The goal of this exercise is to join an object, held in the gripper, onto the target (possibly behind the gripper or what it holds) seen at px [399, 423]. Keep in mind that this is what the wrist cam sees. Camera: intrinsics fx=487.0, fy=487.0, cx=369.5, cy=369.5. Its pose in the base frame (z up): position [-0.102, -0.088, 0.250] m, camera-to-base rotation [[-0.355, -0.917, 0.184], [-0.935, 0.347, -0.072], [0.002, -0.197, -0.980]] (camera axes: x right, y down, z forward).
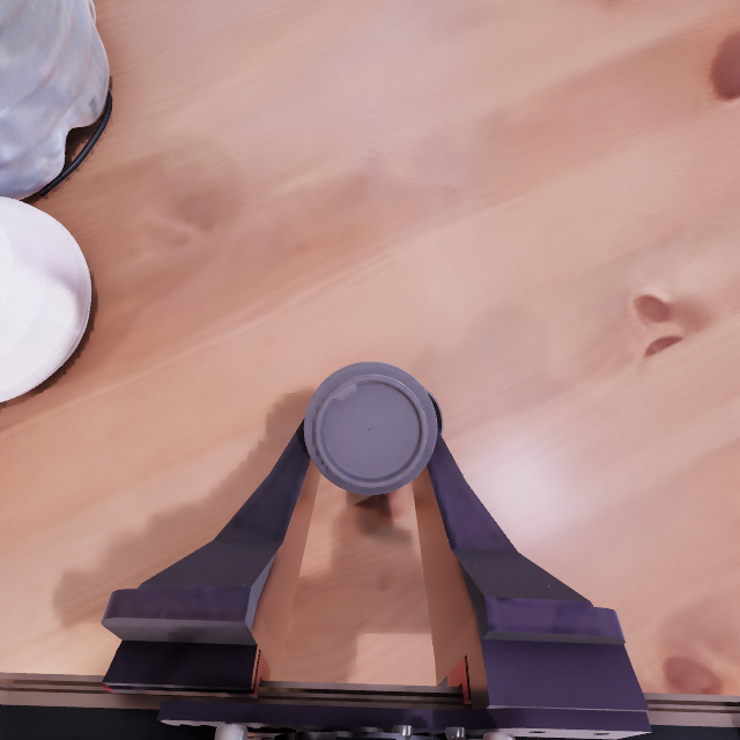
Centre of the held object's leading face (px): (370, 427)
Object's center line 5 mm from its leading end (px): (371, 430)
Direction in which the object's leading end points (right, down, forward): [-0.03, -0.03, 1.00]
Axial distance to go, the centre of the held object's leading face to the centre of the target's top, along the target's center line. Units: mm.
Hard to tell from nearly end-on: about 31 to 49 mm. A look from the side would help.
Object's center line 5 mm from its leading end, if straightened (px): (370, 425)
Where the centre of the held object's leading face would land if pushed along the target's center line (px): (370, 435)
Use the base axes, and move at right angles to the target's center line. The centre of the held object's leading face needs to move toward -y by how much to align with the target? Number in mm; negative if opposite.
+11.2
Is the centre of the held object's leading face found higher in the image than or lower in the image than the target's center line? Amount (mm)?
4.3 mm lower
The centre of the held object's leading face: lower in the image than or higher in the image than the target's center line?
Lower
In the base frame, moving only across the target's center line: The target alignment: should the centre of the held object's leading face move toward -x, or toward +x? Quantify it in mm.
0.4 mm +x
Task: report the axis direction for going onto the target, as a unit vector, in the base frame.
[0.00, 0.00, -1.00]
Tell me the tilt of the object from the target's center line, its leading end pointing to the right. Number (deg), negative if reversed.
-1
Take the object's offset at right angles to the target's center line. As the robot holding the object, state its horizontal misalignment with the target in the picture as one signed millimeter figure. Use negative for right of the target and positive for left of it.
+10.4 mm
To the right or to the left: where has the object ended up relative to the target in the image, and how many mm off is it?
To the left, 10.4 mm
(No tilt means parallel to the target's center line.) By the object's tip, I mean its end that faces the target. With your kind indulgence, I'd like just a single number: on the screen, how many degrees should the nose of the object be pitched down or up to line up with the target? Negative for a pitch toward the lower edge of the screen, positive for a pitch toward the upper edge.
-13°
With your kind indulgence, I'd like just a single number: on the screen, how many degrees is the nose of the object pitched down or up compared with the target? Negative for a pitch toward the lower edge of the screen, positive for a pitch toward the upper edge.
+13°
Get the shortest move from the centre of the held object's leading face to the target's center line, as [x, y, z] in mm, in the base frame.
[0.4, -11.2, 0.0]
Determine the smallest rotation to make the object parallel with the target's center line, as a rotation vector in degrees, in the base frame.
[3, 13, 0]
